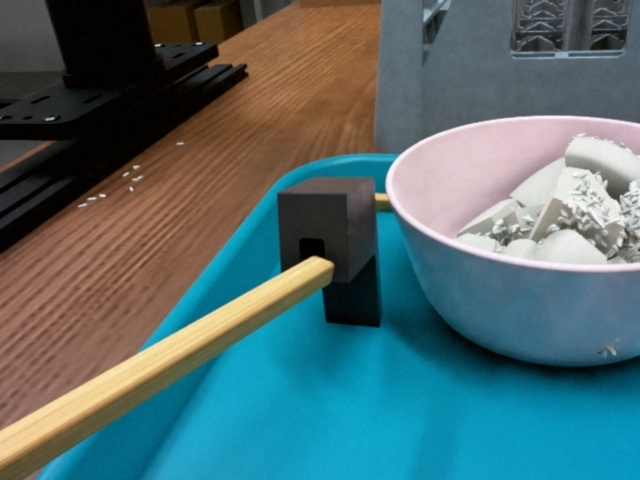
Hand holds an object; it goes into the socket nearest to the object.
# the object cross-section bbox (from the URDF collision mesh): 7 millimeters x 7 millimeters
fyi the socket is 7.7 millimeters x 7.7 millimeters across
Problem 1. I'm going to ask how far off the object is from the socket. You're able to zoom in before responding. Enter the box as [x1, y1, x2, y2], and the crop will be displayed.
[270, 180, 390, 300]
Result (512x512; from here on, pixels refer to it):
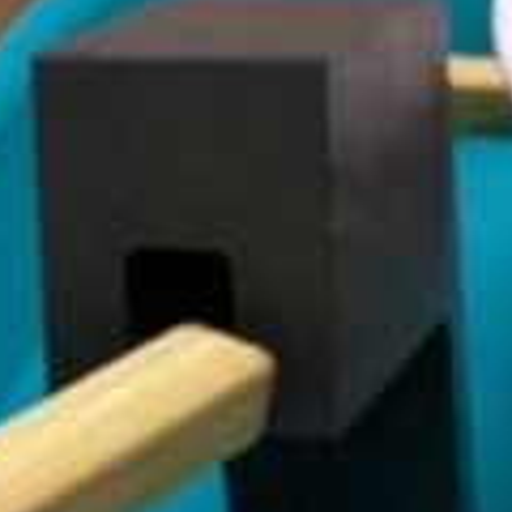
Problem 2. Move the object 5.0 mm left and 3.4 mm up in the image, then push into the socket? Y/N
No. Tilt the object's tail end 13 degrees right and 4 degrees up in the image, pivoting on its leading end. Twist it 15 degrees counterclockwise, as seen from its tail end. Then make that move, and slide it straight in.
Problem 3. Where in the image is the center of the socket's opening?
[179, 304]
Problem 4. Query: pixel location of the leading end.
[227, 378]
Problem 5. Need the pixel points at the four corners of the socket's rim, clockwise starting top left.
[123, 247], [231, 251], [234, 362], [128, 356]
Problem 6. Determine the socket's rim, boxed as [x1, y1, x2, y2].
[123, 247, 234, 362]
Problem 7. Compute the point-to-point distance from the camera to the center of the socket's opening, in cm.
17.4 cm
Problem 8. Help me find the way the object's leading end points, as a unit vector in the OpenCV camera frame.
[0.51, -0.27, 0.82]
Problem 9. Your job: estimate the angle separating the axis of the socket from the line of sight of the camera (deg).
23 degrees
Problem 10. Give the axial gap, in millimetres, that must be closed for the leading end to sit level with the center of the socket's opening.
5.0 mm
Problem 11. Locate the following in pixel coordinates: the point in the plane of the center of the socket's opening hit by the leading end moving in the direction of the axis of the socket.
[249, 358]
